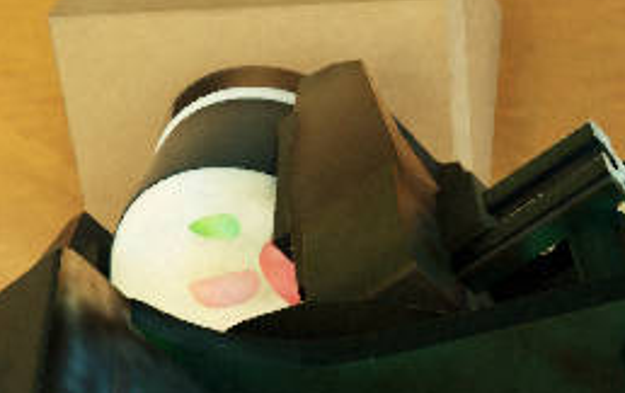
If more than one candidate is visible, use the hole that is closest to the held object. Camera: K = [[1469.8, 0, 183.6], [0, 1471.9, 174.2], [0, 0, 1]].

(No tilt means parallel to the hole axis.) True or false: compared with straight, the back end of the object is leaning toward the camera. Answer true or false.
true
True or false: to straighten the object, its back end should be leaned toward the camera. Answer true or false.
false
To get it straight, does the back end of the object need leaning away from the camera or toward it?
Away from the camera
